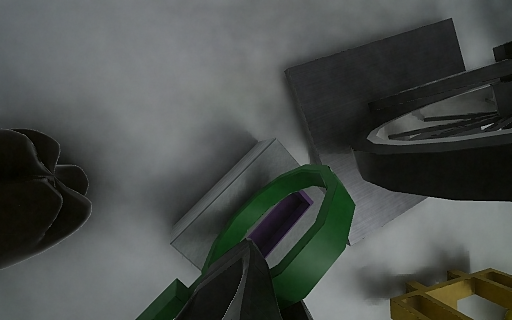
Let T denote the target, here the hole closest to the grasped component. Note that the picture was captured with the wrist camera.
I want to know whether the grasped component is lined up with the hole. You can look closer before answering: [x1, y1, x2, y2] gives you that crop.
[150, 80, 380, 310]
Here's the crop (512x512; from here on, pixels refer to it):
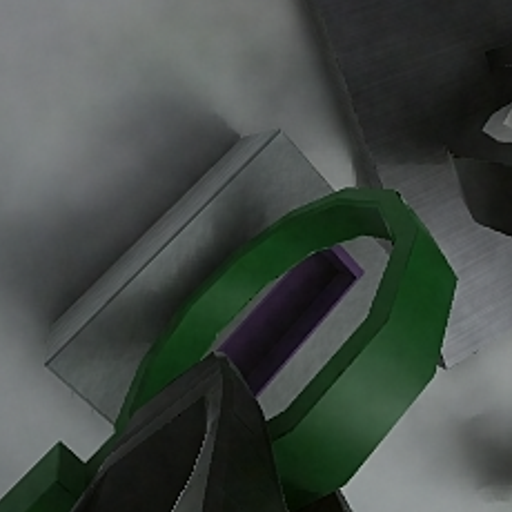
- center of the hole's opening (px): (273, 333)
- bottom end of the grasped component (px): (223, 291)
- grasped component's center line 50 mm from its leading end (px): (297, 349)
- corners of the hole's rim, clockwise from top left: (321, 238), (357, 277), (222, 434), (179, 395)
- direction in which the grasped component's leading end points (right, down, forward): [-0.29, 0.01, 0.96]
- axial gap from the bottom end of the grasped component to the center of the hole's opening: 3.3 mm
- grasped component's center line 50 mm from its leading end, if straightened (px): (300, 349)
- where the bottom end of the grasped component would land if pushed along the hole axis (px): (219, 289)
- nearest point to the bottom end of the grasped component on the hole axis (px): (277, 336)

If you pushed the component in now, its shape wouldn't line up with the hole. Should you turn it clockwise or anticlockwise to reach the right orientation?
Turn it anticlockwise.

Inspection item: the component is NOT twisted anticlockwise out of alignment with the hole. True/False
True

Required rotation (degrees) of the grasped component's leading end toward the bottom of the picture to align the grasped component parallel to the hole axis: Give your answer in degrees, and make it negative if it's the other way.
-0.2

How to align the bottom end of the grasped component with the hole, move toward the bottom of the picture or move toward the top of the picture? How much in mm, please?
down, 13.9 mm

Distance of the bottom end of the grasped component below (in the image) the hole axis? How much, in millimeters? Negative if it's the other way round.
-13.9
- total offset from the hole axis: 21.4 mm
